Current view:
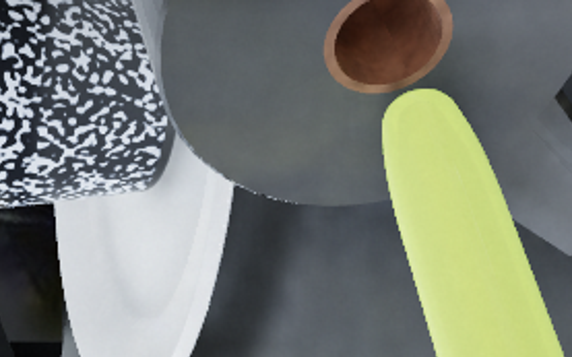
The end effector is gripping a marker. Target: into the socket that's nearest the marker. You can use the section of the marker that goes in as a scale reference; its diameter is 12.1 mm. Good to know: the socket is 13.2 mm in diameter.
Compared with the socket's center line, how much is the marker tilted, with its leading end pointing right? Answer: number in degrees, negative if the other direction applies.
5
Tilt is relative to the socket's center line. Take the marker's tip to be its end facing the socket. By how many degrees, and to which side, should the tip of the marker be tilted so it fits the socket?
5° to the left
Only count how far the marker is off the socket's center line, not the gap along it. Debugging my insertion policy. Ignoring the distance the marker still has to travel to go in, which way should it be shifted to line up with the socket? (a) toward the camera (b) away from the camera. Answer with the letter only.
a
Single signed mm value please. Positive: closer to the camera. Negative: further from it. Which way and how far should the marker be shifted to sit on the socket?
8.0
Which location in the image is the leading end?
(417, 113)
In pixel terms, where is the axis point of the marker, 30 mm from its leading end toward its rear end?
(483, 308)
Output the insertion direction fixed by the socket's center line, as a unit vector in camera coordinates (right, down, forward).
[-0.31, -0.75, 0.58]
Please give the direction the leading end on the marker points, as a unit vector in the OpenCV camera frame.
[-0.23, -0.79, 0.57]
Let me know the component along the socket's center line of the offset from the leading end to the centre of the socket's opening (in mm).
4.7 mm
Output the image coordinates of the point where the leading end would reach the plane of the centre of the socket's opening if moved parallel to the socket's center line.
(405, 87)
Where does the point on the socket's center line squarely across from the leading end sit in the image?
(401, 66)
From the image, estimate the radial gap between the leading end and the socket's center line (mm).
8.0 mm
